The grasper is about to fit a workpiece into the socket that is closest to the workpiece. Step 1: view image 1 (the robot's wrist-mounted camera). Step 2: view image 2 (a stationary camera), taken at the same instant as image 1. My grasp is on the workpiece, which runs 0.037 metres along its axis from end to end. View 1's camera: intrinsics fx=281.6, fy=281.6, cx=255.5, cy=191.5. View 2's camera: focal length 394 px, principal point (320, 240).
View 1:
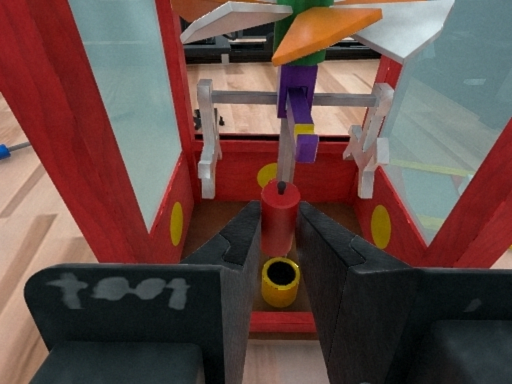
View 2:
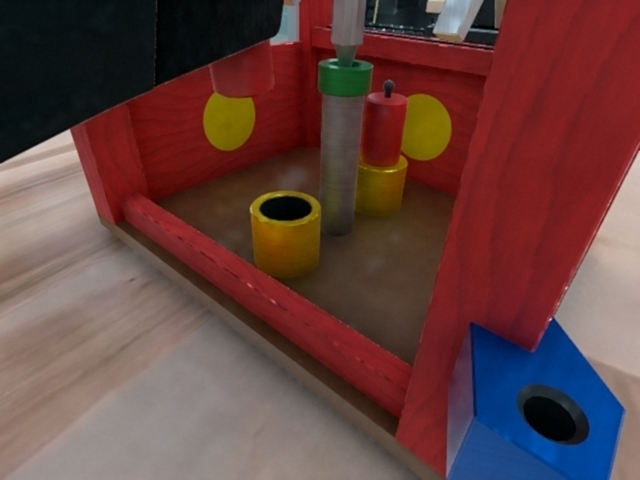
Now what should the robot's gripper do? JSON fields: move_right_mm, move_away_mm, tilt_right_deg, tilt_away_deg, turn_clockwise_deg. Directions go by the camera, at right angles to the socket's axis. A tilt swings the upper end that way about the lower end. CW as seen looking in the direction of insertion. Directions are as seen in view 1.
{"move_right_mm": 4.3, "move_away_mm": 8.0, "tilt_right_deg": -1, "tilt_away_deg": 5, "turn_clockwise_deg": 0}
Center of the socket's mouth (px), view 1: (281, 272)
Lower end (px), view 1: (275, 244)
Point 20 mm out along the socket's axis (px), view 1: (284, 248)
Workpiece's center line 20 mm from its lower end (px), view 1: (278, 214)
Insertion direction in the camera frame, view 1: [-0.01, 0.76, 0.65]
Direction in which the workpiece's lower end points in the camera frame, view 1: [-0.02, 0.71, 0.71]
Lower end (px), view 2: (244, 89)
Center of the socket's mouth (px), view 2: (285, 206)
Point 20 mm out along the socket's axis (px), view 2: (284, 138)
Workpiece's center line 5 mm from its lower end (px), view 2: (241, 67)
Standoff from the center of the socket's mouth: 32.3 mm
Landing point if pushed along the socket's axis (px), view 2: (253, 209)
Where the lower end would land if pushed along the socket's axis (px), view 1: (271, 284)
